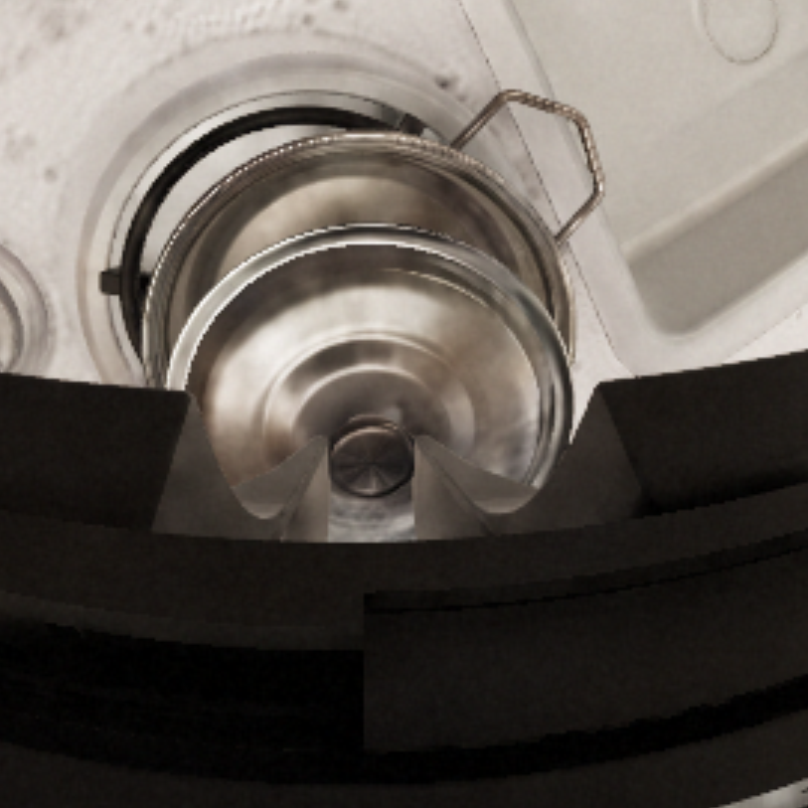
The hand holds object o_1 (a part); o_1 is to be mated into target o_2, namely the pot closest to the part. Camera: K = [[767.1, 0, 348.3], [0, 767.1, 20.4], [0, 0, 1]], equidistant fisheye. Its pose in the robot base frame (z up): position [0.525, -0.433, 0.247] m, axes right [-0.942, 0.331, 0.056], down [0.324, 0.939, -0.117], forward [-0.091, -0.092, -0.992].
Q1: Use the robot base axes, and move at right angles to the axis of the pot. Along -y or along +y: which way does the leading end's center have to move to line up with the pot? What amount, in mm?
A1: -y, 14.4 mm
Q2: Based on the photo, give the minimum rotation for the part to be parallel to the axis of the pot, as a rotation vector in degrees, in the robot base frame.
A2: [-1, -4, 0]
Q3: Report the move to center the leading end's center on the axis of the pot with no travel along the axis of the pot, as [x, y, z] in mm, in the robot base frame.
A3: [-4.0, -14.4, 0.0]
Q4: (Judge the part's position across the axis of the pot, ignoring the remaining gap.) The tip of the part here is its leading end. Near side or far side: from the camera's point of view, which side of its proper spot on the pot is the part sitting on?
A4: Far side
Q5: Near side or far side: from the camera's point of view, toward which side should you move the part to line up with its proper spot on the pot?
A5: Near side
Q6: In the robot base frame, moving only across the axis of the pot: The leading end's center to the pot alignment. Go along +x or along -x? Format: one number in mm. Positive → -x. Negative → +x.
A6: 4.0
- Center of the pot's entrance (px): (363, 351)
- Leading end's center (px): (369, 421)
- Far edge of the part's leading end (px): (408, 581)
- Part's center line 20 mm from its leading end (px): (370, 459)
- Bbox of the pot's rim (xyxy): [149, 139, 569, 531]
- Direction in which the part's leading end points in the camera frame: [0.02, 0.12, 0.99]
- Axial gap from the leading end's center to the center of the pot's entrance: 5.8 mm
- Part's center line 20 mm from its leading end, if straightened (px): (378, 459)
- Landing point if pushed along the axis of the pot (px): (367, 411)
